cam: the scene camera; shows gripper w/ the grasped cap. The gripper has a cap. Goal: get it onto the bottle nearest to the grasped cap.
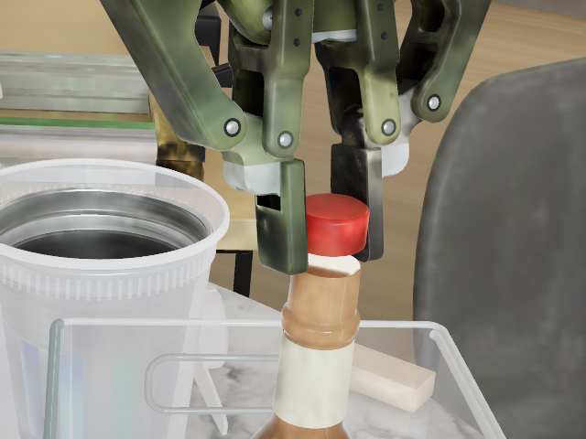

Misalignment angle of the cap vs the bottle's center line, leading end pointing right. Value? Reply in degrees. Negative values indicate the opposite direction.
3

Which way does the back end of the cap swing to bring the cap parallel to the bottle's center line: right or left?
right

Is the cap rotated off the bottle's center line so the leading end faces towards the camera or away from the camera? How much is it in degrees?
0°

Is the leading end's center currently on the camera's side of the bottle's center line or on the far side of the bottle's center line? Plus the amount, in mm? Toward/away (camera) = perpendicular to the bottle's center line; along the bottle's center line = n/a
far side, 3 mm

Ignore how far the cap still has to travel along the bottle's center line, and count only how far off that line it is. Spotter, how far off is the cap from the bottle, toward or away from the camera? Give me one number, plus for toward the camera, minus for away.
-3 mm

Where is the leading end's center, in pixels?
(328, 241)

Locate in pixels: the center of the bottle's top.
(326, 262)

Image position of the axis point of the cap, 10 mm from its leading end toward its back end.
(330, 213)

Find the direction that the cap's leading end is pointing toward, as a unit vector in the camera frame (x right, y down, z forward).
[-0.04, 0.92, 0.38]

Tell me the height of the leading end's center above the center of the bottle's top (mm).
6 mm

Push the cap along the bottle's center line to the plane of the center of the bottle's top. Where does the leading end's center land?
(326, 259)

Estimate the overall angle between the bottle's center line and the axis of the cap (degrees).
3°
